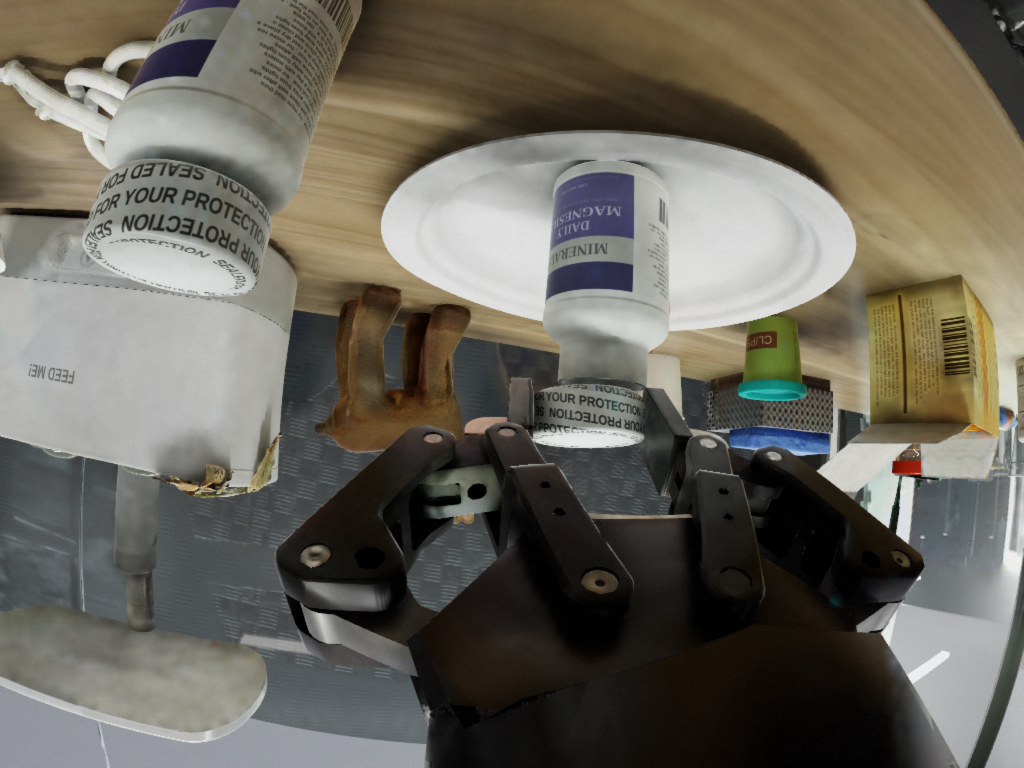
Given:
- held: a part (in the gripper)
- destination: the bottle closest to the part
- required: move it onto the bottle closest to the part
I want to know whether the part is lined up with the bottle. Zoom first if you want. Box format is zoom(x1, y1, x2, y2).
zoom(490, 350, 680, 540)
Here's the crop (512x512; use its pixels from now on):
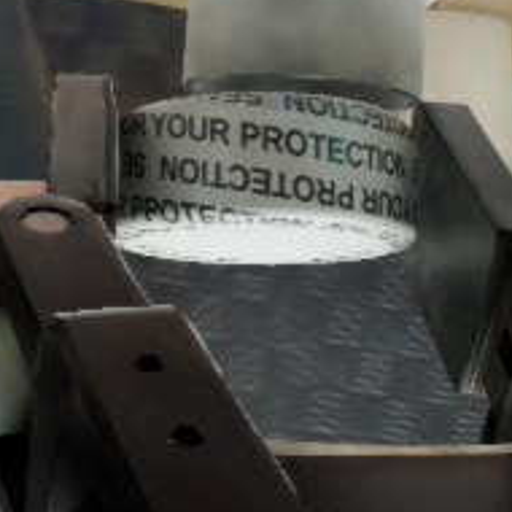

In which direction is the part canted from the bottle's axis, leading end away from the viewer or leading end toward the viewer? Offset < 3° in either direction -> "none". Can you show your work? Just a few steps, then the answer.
If it were straight, the part would be seen about 83° from end-on
It's seen about 77° from end-on
Its rear end leans 83 - 77 = 6° toward the viewer, so its leading end points away from the viewer
Answer: away

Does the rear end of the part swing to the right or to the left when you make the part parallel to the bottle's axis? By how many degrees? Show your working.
Leading end at (261, 127)
10 mm back along its center line: (260, 204)
If it were straight, that would be at (255, 205)
The difference has a component of 5.8 px to the right
At about 7.84 px/mm, that's 5.8 / 7.84 = 0.7 mm
Its rear end leans asin(0.7 / 10) = 4° that way, so its leading end points to the left
Answer: left, 4°

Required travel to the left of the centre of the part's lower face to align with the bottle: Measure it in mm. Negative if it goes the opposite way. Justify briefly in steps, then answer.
Leading end at (261, 127), bottle at (301, 96)
Gap along the axis ≈ 5.2 mm
Pushed straight on, it lands at (264, 87)
Its miss has a component of 37.8 px to the left
Scale that way ≈ 7.63 px/mm
Offset = 37.8 / 7.63 = 5.0 mm
Answer: -5.0

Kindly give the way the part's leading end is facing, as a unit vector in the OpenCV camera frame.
[0.04, -0.97, 0.25]

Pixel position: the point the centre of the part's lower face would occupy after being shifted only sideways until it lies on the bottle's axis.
(299, 135)
